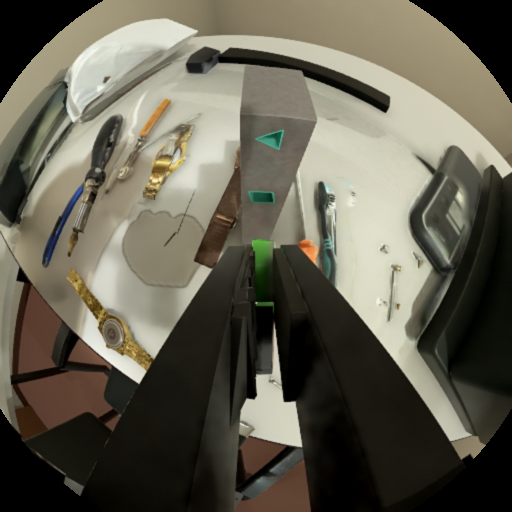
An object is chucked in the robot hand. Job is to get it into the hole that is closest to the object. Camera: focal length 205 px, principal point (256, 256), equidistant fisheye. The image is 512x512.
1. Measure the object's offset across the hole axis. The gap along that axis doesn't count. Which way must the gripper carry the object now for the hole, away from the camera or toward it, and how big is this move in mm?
Away from the camera, 6.9 mm.
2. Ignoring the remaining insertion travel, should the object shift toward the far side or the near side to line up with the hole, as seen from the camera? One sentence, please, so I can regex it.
It should shift toward the far side.
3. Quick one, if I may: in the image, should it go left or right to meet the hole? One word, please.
left
